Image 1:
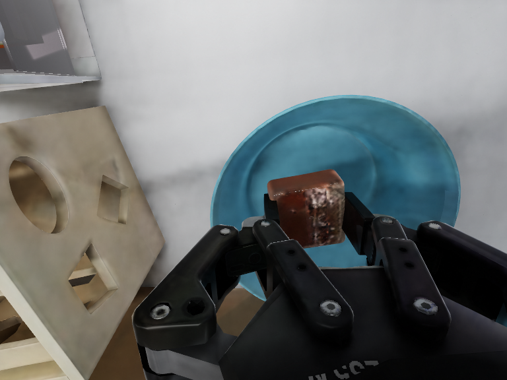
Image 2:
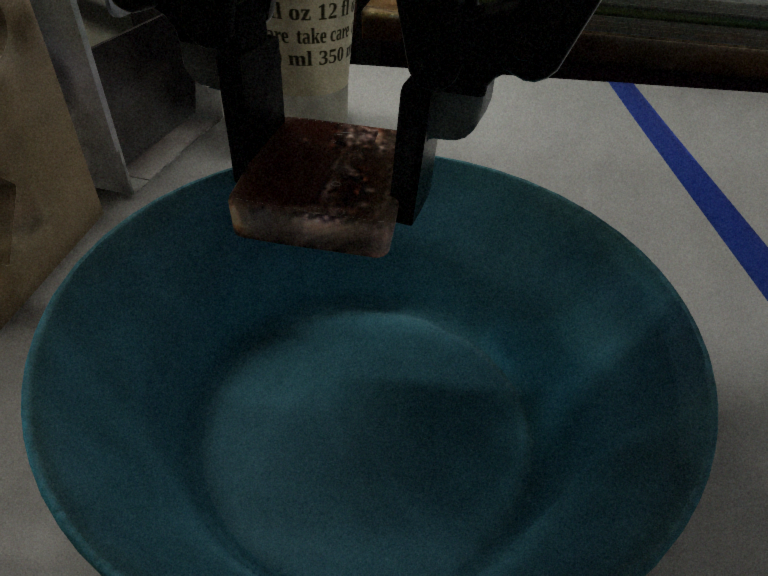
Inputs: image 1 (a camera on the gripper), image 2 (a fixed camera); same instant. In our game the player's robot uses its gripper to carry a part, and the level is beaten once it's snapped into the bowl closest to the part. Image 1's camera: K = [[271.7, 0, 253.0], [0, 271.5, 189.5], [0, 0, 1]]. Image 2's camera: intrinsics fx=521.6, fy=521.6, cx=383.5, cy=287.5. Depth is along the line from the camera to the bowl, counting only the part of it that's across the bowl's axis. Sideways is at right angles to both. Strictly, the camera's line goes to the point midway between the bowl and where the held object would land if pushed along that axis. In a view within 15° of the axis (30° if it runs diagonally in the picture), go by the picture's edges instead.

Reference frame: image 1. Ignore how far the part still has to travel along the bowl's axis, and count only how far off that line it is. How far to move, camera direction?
29 mm away from the camera.

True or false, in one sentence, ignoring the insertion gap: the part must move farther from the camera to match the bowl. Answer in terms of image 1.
True, it must move farther from the camera.

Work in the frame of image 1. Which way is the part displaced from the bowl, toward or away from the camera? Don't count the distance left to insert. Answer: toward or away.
toward

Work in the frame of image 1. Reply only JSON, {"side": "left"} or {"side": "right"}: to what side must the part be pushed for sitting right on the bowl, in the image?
{"side": "right"}

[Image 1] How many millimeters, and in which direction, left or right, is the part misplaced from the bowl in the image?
13 mm, left

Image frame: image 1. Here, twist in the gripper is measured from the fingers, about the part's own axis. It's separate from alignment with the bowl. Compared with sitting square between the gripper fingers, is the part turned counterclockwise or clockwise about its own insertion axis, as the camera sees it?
Counterclockwise

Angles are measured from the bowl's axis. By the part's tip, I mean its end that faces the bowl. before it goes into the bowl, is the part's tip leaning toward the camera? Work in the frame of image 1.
yes

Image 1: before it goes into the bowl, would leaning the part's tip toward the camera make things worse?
yes
